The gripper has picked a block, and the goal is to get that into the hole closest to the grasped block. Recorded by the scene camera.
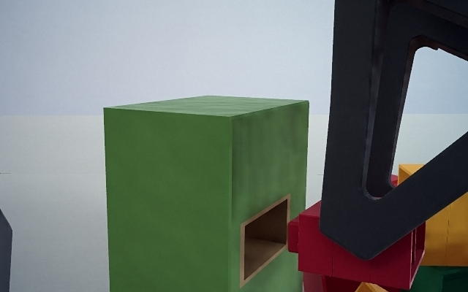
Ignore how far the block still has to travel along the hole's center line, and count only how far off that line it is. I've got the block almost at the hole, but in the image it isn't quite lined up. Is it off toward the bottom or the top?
top
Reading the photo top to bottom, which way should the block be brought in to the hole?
Toward the bottom
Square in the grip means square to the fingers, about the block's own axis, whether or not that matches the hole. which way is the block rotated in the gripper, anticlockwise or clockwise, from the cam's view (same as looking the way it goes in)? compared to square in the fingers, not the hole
anticlockwise
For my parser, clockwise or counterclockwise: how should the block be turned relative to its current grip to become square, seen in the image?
clockwise
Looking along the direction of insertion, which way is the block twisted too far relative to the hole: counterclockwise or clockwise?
clockwise
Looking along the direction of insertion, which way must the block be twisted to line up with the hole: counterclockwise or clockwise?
counterclockwise
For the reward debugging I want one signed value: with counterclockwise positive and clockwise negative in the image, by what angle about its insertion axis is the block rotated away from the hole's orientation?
-3°
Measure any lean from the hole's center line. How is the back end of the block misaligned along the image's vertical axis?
Tilted up
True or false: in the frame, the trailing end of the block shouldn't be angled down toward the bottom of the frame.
False
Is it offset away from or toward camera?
Toward
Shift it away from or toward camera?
Away
